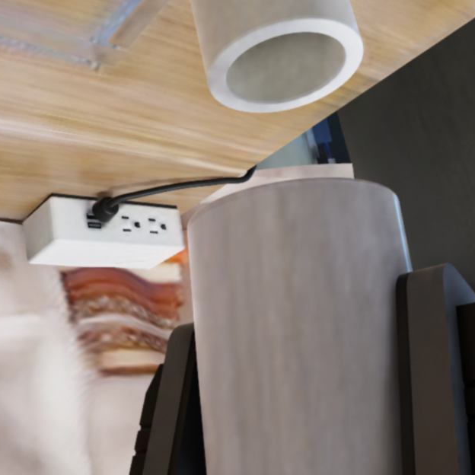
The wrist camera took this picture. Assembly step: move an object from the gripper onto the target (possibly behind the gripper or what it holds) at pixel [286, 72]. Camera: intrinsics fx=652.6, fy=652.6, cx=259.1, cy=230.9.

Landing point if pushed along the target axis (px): (260, 85)
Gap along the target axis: 25 mm
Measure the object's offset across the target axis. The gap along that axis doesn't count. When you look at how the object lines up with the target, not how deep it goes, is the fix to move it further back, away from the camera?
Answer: No
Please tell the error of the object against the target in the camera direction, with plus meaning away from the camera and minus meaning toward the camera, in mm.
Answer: +2 mm
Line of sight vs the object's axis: 72 deg
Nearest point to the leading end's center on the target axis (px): (320, 206)
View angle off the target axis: 59 deg
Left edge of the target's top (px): (209, 93)
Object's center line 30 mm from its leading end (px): (318, 409)
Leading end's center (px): (292, 217)
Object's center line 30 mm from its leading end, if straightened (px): (337, 406)
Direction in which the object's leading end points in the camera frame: [-0.11, -0.95, 0.30]
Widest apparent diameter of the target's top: 160 px
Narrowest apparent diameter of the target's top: 84 px
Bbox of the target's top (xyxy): [209, 21, 364, 113]
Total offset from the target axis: 5 mm
